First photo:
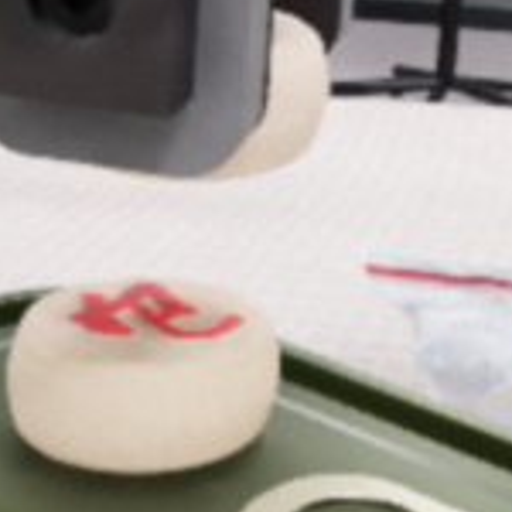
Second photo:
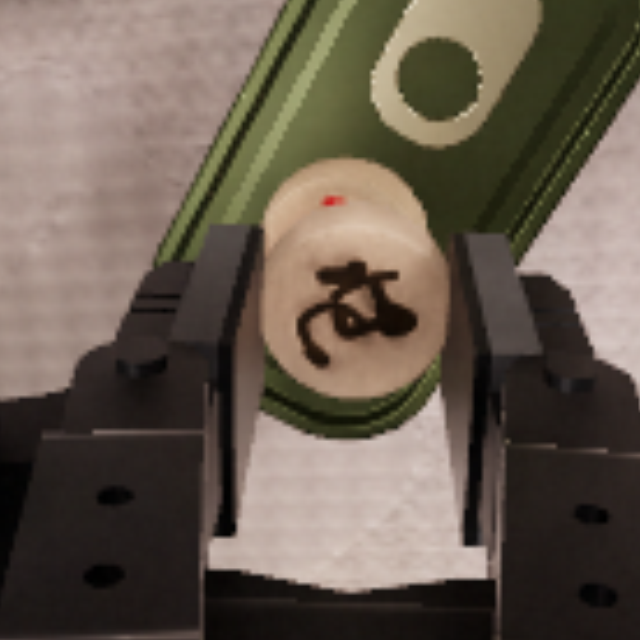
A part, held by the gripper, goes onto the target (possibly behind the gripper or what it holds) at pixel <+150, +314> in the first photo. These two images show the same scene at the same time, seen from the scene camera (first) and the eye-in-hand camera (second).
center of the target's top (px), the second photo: (340, 254)

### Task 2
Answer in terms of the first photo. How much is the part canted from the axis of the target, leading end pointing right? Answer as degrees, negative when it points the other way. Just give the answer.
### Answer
1
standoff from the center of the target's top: 18 mm
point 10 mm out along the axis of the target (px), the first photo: (158, 209)
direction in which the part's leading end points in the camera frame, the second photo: [0.02, -0.36, 0.93]

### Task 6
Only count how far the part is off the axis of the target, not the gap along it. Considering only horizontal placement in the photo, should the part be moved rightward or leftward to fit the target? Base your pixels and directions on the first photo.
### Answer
It should be moved leftward.

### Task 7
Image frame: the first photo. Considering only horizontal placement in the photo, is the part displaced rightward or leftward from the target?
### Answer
It's displaced rightward.
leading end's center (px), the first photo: (184, 136)
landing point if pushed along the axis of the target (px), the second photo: (369, 234)
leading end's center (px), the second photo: (355, 285)
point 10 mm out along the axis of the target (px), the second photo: (331, 282)

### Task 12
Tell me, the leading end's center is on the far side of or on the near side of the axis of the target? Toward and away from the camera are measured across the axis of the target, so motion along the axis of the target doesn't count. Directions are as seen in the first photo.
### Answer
near side

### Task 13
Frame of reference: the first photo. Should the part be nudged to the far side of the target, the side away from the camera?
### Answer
Yes

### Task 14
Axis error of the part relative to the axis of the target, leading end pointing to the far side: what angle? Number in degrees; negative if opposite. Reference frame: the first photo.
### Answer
6
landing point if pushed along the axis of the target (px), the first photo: (169, 335)
